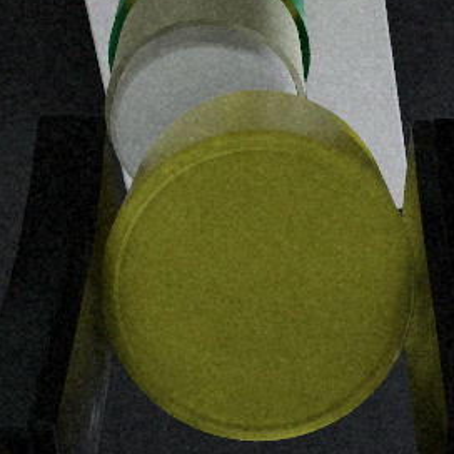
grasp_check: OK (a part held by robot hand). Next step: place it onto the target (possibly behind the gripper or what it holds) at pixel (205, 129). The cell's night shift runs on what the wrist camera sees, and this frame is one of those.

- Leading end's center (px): (258, 218)
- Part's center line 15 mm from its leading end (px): (258, 251)
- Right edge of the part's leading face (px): (388, 221)
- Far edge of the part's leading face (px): (255, 346)
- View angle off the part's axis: 13°
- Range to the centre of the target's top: 16.8 cm
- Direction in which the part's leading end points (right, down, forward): [-0.02, -0.07, 1.00]
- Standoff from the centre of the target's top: 20 mm
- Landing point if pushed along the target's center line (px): (256, 143)
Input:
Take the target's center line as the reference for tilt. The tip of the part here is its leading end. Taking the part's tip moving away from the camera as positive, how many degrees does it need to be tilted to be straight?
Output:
-17°
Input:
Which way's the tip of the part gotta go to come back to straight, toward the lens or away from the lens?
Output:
Toward
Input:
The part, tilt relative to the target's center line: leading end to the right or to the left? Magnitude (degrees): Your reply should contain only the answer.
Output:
1° right
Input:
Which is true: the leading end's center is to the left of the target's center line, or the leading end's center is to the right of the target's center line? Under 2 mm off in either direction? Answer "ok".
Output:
Right
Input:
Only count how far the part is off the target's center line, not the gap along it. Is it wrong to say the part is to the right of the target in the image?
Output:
No
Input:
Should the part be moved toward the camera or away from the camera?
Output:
toward the camera
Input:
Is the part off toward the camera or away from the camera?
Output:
away from the camera
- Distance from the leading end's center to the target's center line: 7 mm
